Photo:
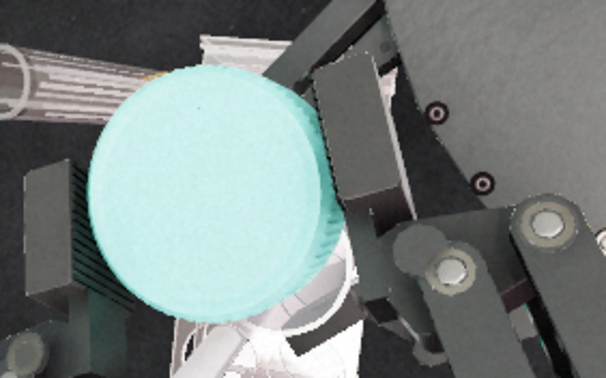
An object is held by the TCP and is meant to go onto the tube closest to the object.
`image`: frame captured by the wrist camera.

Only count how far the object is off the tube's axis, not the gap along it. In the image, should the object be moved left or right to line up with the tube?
Right
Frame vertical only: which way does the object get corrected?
Toward the bottom
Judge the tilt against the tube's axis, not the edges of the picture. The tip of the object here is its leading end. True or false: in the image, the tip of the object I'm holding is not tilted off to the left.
True
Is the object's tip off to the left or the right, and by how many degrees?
The right, 4°
